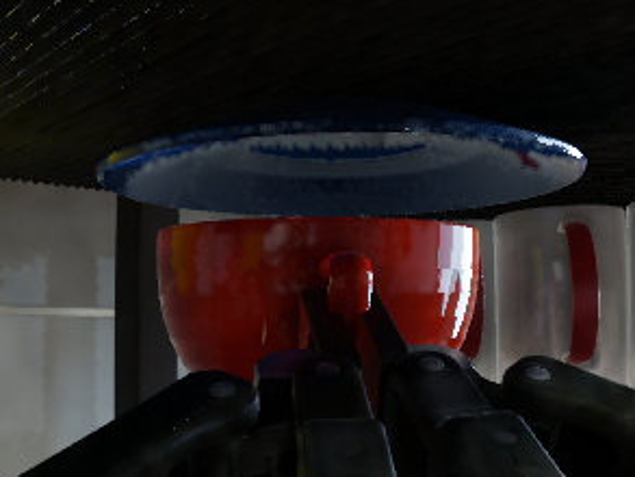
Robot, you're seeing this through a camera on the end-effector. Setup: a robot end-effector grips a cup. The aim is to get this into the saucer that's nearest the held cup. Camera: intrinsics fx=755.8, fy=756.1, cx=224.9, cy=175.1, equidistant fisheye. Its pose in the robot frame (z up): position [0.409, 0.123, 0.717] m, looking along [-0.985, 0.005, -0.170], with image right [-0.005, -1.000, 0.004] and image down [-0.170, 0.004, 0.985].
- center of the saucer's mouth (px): [335, 183]
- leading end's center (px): [318, 233]
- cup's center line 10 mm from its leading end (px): [318, 267]
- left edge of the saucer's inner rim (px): [115, 189]
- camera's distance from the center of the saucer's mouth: 22.4 cm
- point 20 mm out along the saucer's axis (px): [337, 251]
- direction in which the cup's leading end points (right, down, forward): [0.01, -0.99, 0.17]
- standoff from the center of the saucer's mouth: 14.5 mm
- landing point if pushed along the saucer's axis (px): [317, 184]
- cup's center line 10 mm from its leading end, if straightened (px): [318, 267]
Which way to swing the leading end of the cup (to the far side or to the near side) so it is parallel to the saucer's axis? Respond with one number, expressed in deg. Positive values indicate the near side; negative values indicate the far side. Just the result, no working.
0
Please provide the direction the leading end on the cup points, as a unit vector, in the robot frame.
[0.00, -0.02, -1.00]
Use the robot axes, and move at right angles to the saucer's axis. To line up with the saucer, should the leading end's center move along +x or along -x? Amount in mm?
Unclear from this view: probably between 6.0 mm -x and 7.0 mm +x. I'd look again from closer, or from another side.
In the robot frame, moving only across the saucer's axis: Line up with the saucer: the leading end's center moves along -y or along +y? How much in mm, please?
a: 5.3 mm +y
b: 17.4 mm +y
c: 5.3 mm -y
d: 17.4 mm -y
c
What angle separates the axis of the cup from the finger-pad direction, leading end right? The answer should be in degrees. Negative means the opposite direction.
1
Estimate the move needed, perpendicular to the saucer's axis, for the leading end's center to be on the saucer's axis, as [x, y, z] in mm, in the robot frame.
[1.9, -5.3, 0.0]
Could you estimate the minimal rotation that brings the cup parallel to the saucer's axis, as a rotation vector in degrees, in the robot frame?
[1, 0, 0]
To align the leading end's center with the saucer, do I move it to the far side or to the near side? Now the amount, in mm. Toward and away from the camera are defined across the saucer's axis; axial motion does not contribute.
Hard to tell from this view: somewhere between 14.0 mm to the near side and 3.0 mm to the far side. I'd look again from closer, or from another side.
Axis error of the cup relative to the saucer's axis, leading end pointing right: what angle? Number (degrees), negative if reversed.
1
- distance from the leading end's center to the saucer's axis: 5.6 mm
